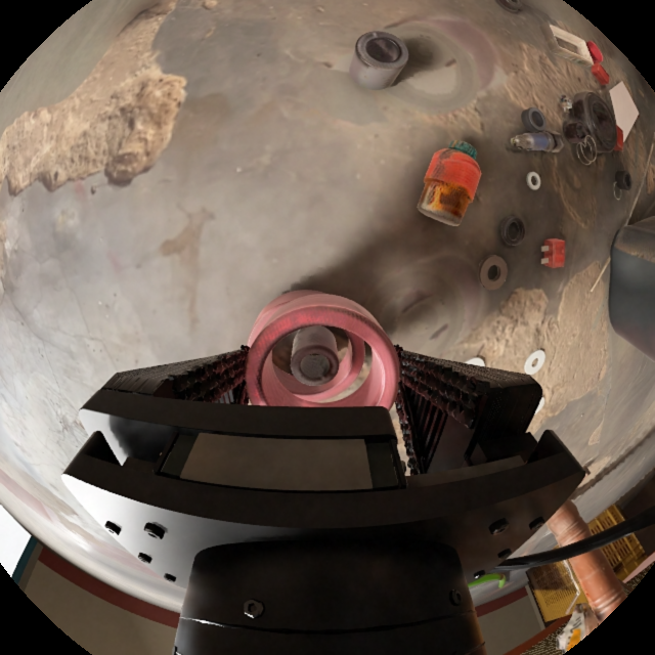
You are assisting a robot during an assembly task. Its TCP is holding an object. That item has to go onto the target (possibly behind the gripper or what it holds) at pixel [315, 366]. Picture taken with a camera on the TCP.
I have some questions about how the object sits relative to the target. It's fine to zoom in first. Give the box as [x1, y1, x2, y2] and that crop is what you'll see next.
[250, 230, 470, 450]
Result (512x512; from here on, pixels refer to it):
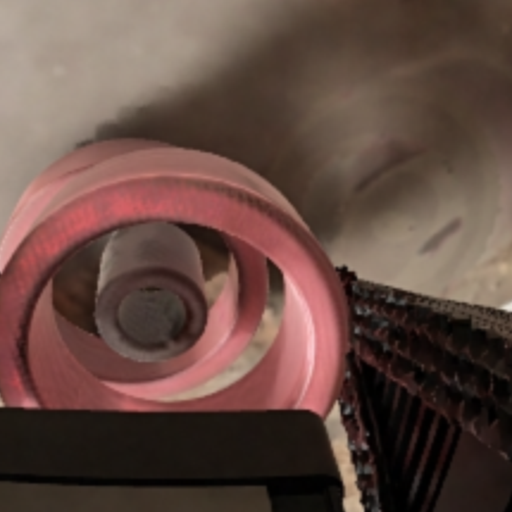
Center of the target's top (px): (151, 317)
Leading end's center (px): (168, 299)
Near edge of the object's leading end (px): (164, 146)
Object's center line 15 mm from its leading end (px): (169, 328)
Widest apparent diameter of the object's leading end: 303 px
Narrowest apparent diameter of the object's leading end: 278 px
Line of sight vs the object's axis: 23°
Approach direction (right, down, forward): [-0.05, -0.40, 0.91]
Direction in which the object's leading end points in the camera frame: [-0.03, -0.29, 0.96]
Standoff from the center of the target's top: 0.8 cm
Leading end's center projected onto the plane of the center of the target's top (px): (167, 282)
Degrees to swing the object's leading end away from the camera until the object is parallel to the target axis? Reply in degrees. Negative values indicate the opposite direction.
-7
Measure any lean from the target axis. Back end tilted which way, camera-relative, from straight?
Toward the camera.
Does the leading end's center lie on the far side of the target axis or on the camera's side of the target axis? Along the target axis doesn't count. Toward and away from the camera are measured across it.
Camera's side
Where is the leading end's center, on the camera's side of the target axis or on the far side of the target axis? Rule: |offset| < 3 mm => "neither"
Camera's side
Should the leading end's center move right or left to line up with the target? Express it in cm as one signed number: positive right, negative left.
-0.4
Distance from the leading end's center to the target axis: 1.1 cm
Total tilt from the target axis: 7°
